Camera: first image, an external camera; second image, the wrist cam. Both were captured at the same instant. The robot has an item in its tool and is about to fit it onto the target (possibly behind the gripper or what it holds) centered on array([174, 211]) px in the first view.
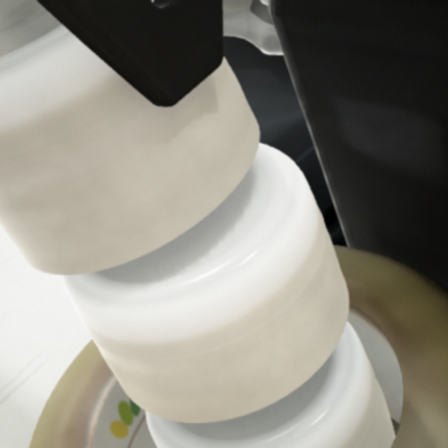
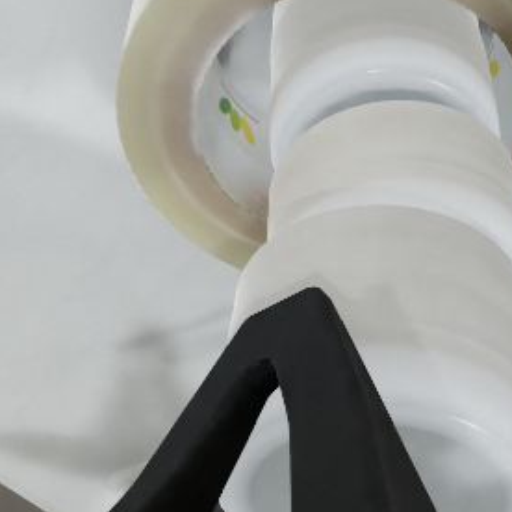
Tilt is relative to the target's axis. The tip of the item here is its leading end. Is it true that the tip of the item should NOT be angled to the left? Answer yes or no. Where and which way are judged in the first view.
no
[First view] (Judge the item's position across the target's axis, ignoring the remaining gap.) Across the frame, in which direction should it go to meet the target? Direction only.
right
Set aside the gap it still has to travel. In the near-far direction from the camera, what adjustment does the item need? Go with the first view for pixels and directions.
Move it nearer the camera.
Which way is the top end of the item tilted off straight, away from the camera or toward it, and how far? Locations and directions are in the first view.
Away from the camera, 3 degrees
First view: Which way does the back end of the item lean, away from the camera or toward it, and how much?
Away from the camera, 3 degrees.
